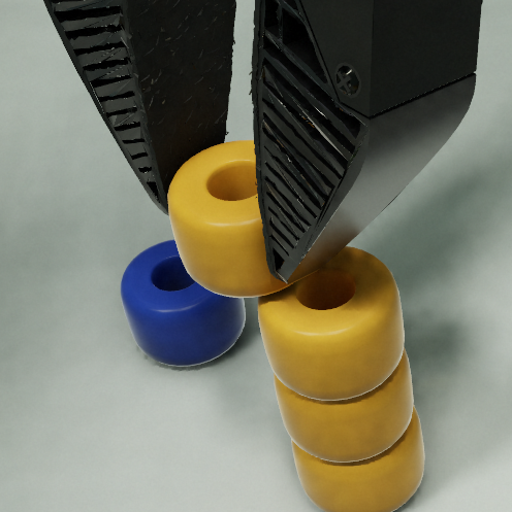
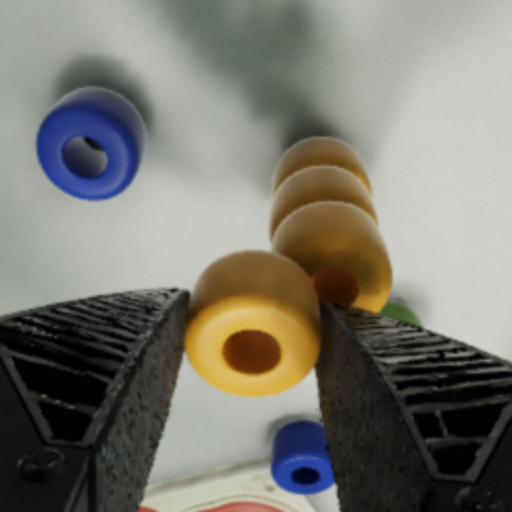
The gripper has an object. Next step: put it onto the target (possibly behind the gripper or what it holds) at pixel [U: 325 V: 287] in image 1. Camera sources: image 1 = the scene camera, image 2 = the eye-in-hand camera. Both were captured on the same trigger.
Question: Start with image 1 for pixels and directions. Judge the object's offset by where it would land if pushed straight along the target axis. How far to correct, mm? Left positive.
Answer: -12.5 mm

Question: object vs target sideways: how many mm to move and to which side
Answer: 12.5 mm, right

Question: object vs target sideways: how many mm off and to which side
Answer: 12.5 mm, left

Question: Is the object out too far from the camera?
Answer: Yes

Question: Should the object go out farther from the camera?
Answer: No

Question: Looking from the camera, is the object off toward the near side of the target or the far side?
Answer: Far side
